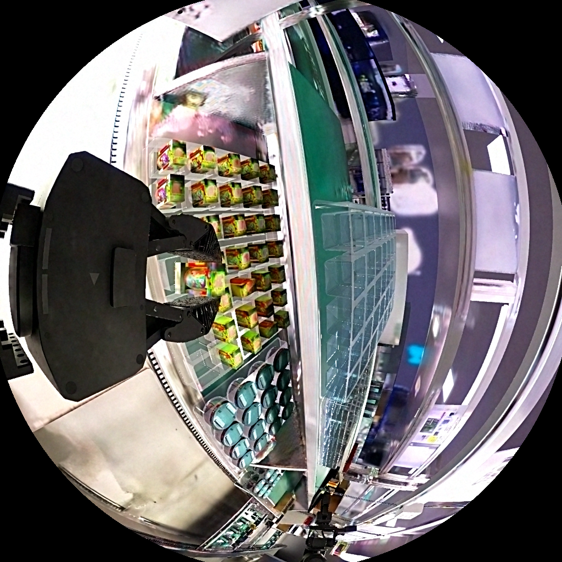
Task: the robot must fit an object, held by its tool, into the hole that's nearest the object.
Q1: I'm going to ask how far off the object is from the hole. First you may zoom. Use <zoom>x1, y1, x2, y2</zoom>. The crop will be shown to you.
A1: <zoom>120, 210, 240, 330</zoom>
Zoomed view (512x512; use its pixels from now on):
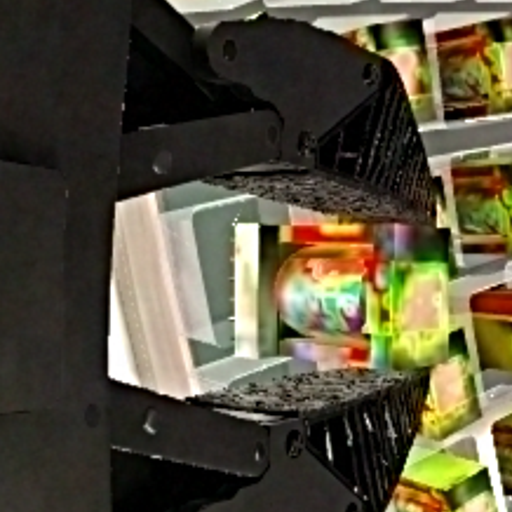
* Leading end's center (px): (274, 288)
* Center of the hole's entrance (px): (263, 264)
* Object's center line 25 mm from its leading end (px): (339, 291)
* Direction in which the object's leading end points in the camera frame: [-0.93, -0.04, 0.38]
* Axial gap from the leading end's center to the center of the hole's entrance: 18.3 mm
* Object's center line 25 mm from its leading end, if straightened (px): (324, 293)
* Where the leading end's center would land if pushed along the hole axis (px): (243, 285)
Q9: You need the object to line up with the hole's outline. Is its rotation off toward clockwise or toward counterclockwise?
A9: It's off toward clockwise.
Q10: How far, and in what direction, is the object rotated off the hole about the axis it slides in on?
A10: 13.8 degrees clockwise
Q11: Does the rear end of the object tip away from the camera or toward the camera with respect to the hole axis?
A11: Away
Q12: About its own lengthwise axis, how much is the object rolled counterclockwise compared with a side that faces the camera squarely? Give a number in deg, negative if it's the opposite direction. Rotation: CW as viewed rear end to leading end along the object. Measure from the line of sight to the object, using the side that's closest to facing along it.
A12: 3.2
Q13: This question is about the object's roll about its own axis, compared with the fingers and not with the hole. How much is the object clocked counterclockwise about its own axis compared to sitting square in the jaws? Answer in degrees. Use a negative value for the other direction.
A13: 2.3
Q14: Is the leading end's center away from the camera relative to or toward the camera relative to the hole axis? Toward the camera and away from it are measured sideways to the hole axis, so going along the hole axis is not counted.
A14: Toward
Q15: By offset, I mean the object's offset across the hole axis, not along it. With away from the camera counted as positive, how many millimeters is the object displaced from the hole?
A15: -6.2 mm
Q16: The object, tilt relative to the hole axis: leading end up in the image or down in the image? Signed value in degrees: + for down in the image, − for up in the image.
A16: 1.0
